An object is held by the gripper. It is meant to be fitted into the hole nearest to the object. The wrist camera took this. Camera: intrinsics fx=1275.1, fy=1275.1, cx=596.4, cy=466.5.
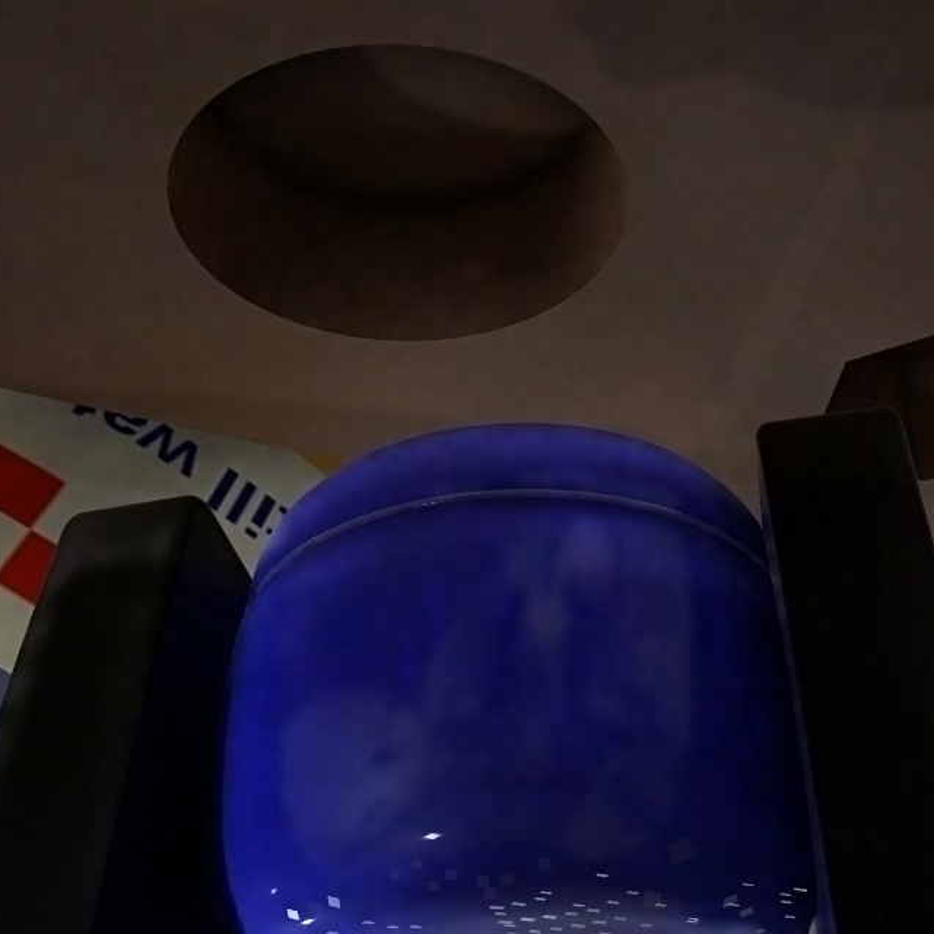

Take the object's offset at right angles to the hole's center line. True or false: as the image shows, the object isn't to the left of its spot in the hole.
True
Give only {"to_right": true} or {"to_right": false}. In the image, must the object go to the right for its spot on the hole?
{"to_right": false}
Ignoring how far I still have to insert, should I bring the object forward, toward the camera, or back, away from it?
I should bring it back.
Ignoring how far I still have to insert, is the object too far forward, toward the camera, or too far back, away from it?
It's too far forward.
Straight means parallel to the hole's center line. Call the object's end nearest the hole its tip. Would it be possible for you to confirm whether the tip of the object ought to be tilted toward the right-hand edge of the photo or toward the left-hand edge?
It ought to be tilted toward the left-hand edge.
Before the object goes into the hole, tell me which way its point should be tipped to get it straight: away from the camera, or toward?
Toward
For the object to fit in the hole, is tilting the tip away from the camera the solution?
No
